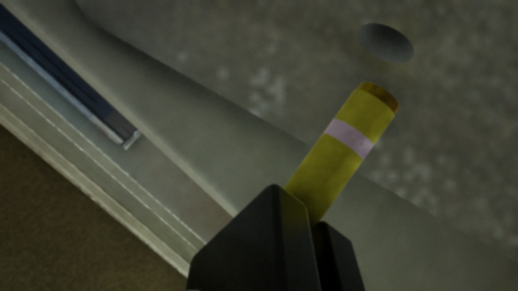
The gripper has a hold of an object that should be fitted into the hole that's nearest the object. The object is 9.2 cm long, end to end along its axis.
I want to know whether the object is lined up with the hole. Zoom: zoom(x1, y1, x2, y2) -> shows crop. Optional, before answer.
zoom(230, 0, 500, 270)
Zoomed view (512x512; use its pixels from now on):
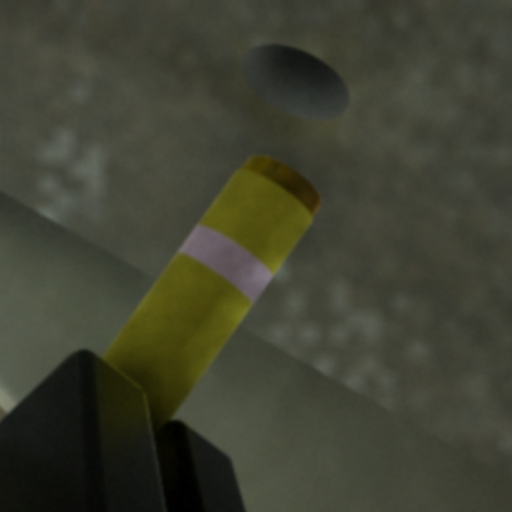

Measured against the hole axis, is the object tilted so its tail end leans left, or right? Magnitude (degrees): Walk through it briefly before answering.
Leading end at (286, 177)
10 mm back along its center line: (222, 267)
If it were straight, that would be at (236, 270)
The difference has a component of 13.7 px left
At about 11.59 px/mm, that's 13.7 / 11.59 = 1.2 mm
Its tail end leans asin(1.2 / 10) = 7° that way, so its leading end points right
=> Left, 7°

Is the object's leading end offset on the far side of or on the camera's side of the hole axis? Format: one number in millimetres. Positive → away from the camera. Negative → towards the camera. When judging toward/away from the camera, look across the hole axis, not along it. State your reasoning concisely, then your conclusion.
Leading end at (286, 177), hole at (294, 83)
Gap along the axis ≈ 4.4 mm
Pushed straight in, it lands at (307, 138)
Its miss has a component of 43.3 px away from the camera
Scale that way ≈ 6.28 px/mm
Offset = 43.3 / 6.28 = 6.9 mm
=> 6.9

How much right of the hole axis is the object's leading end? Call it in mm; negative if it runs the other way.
3.3

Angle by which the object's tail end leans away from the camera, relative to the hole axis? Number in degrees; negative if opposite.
11

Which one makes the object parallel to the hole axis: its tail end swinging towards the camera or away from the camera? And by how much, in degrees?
Towards, 11°
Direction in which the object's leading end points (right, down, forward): [0.59, -0.81, 0.05]
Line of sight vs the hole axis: 57°
